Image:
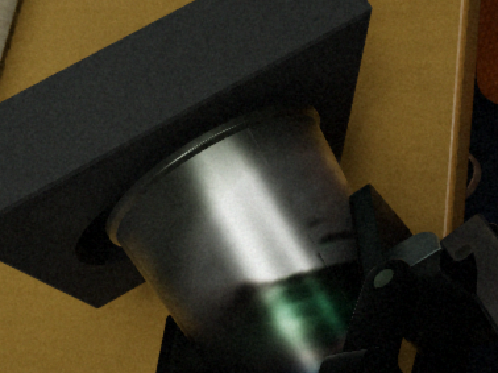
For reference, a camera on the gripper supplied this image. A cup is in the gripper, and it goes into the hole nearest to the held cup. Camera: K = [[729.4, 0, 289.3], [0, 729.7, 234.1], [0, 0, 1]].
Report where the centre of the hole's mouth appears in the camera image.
[180, 204]
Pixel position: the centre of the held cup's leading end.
[215, 176]
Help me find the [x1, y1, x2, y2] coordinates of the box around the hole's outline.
[75, 138, 277, 264]
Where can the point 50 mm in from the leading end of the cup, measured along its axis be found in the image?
[307, 327]
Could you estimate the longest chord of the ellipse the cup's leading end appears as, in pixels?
242 px
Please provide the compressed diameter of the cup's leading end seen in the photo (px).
73 px
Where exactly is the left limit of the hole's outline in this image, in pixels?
[81, 262]
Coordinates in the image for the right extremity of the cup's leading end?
[316, 116]
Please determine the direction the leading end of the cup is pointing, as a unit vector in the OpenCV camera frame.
[-0.52, -0.83, 0.18]
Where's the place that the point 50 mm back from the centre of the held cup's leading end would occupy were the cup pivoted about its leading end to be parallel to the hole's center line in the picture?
[305, 328]
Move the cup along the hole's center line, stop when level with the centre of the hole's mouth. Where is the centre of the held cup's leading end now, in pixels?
[209, 167]
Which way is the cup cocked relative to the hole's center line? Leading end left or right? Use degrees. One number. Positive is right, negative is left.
-1
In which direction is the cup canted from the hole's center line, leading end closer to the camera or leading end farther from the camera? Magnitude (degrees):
closer, 1°
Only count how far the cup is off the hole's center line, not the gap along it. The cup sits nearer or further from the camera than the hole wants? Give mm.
Nearer, 16.5 mm.
